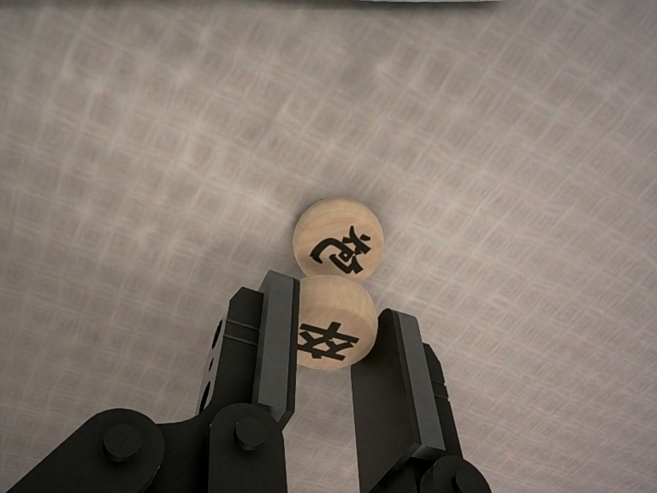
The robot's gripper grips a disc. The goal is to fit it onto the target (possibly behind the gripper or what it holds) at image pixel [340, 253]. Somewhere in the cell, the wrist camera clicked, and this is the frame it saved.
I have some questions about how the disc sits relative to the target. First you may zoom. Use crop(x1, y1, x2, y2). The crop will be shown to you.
crop(170, 150, 410, 390)
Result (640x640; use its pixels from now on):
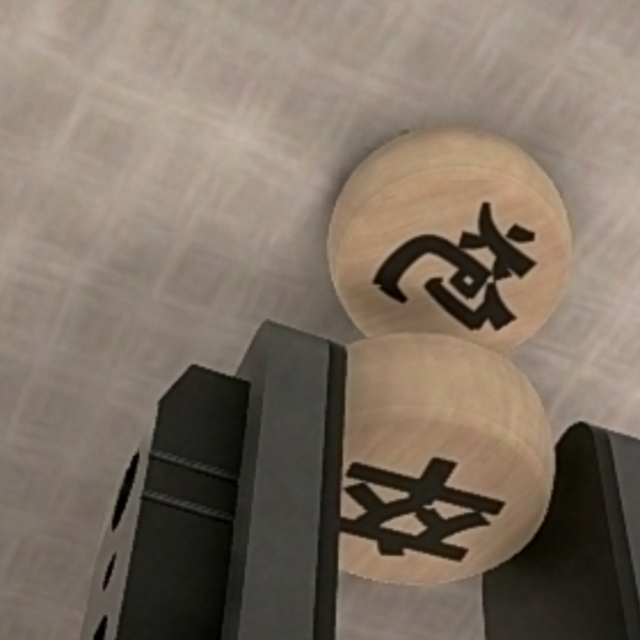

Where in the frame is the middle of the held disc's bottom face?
[415, 416]

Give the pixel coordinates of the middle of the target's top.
[454, 276]

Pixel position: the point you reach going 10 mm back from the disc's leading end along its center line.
[414, 501]

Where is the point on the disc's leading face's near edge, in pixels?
[396, 324]

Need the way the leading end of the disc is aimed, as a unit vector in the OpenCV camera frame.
[0.00, -0.66, 0.75]

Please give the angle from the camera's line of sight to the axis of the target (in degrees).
33 degrees

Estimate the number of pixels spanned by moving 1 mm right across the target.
10.1

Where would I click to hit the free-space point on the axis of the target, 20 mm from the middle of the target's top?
[477, 399]

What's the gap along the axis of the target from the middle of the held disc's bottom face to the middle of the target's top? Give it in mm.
16.0 mm

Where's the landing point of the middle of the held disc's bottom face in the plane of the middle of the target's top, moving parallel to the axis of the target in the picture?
[402, 318]

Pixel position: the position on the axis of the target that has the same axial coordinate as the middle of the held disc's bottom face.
[472, 371]

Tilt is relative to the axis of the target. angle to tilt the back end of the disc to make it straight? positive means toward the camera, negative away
+8°

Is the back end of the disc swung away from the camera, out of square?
Yes

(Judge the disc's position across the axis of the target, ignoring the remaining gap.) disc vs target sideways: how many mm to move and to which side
5.8 mm, right

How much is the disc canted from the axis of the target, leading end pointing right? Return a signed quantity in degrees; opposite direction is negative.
6

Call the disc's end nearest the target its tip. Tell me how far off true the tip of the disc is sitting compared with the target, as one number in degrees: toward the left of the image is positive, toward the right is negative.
-6°

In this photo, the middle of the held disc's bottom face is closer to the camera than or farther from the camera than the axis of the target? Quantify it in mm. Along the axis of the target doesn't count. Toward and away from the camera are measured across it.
Farther, 4.0 mm

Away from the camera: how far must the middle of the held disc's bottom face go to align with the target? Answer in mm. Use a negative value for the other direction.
-4.0
